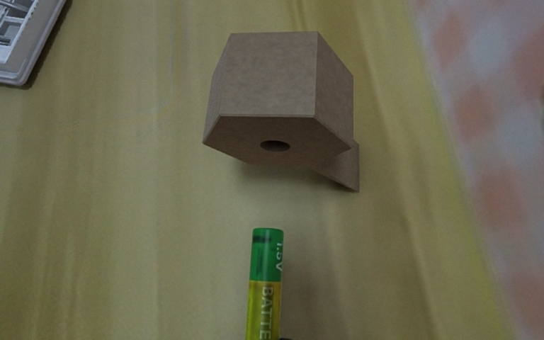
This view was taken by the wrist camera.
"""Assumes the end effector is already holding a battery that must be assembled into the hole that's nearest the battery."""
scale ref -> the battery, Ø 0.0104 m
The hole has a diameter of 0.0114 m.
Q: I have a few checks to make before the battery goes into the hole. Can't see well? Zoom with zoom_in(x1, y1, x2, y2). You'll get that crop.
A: zoom_in(150, 70, 420, 340)
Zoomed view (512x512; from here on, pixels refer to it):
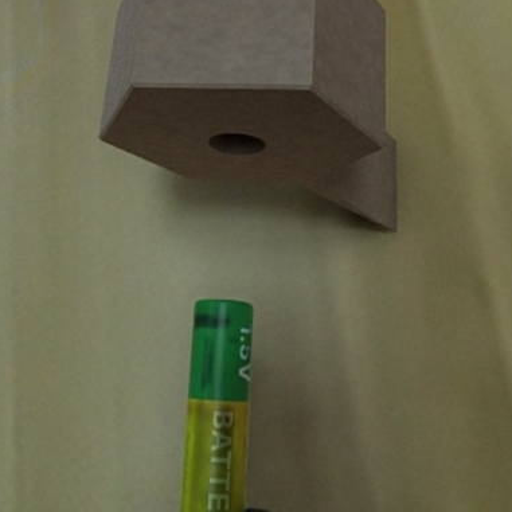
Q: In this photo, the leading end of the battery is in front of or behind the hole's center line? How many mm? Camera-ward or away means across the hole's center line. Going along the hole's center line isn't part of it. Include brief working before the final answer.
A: Leading end at (224, 302), hole at (236, 144)
Gap along the axis ≈ 30.7 mm
Pushed straight in, it lands at (236, 139)
Its miss has a component of 5.4 px toward the viewer
Scale that way ≈ 1.88 px/mm
Offset = 5.4 / 1.88 = 2.9 mm
Answer: 2.9 mm in front
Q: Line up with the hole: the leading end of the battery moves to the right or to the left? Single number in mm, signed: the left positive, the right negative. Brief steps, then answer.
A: Leading end at (224, 302), hole at (236, 144)
Gap along the axis ≈ 30.7 mm
Pushed straight in, it lands at (236, 139)
Its miss has a component of 0.5 px to the left
Scale that way ≈ 5.19 px/mm
Offset = 0.5 / 5.19 = 0.1 mm
Answer: -0.1
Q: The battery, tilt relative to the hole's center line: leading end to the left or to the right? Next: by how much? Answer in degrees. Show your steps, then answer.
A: Leading end at (224, 302)
30 mm back along its center line: (213, 492)
If it were straight, that would be at (209, 490)
The difference has a component of 3.9 px to the right
At about 6.25 px/mm, that's 3.9 / 6.25 = 0.6 mm
Its rear end leans asin(0.6 / 30) = 1° that way, so its leading end points to the left
Answer: 1° left
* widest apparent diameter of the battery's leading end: 59 px
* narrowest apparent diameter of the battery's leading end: 7 px
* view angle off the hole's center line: 69°
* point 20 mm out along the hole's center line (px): (229, 245)
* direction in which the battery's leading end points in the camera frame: [0.05, -0.95, 0.30]
